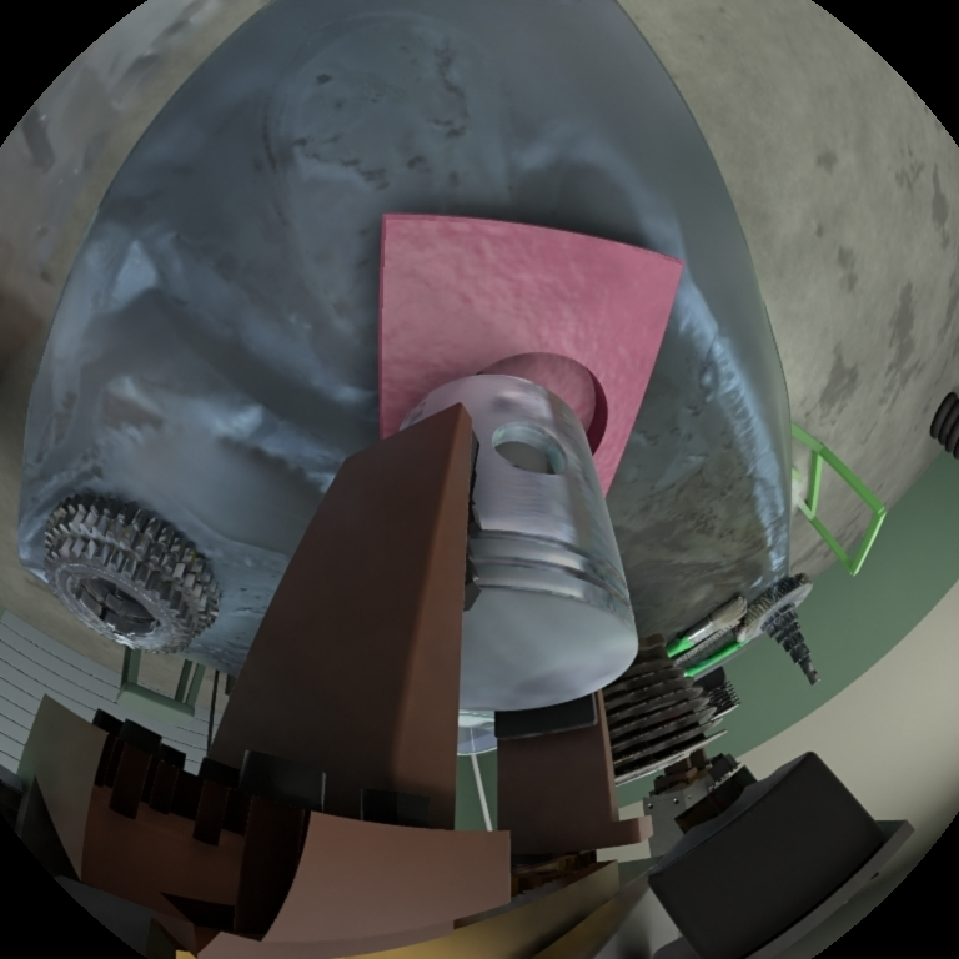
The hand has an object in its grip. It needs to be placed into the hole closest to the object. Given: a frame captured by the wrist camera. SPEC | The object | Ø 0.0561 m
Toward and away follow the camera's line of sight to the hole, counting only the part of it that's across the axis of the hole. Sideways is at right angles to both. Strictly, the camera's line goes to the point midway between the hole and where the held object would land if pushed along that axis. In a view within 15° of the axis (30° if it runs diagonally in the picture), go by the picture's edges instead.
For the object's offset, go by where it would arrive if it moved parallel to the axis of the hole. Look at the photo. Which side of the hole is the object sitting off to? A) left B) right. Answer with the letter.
A
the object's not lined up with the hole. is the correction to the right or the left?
to the right
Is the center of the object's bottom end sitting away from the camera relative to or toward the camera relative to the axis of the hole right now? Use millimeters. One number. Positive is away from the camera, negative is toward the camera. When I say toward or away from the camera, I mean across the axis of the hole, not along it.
-6.5
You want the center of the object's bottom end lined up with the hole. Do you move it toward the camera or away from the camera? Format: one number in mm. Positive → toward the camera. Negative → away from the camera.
-6.5
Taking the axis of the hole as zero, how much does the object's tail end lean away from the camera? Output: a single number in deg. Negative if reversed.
-5
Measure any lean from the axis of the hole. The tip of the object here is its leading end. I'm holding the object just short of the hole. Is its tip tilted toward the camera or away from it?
Away from the camera.
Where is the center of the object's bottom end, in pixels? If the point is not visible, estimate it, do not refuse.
(491, 463)
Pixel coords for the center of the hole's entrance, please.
(528, 433)
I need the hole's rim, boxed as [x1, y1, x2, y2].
[440, 352, 607, 498]
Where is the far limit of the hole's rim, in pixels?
(549, 490)
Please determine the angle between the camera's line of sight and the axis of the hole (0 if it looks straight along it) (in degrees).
38°
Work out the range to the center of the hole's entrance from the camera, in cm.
13.1 cm
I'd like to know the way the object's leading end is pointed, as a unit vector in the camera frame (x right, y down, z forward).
[0.04, -0.65, 0.76]
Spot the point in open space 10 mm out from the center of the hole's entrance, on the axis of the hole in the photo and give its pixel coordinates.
(537, 451)
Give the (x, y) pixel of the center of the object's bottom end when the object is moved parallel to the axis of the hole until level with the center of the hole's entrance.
(482, 436)
